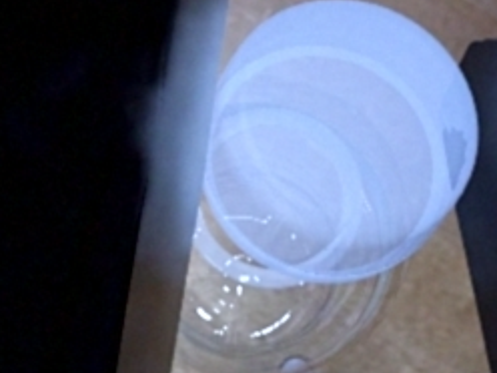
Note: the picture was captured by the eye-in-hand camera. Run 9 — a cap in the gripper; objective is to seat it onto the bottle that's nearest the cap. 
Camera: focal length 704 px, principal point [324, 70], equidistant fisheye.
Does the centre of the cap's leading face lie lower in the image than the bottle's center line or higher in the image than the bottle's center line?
Lower
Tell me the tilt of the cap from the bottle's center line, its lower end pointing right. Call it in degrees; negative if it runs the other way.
-3
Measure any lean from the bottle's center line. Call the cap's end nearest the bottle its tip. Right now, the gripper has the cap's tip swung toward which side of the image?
Left
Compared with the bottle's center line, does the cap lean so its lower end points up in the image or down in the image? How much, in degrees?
Down, 5°
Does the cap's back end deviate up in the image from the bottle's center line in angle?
Yes
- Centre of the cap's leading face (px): [325, 158]
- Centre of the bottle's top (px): [273, 194]
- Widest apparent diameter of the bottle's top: 186 px
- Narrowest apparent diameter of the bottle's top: 180 px
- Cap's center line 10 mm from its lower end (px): [346, 125]
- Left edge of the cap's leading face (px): [198, 150]
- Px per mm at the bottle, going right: 6.3
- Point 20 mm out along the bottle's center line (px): [284, 166]
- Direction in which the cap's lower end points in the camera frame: [-0.21, 0.43, 0.88]
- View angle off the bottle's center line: 12°
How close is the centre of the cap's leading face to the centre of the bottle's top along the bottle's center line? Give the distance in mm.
Hard to tell when looking along the axis: probably 26 to 38 mm. A side view would settle it.
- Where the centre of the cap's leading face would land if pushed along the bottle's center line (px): [292, 209]
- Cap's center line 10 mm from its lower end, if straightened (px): [341, 133]
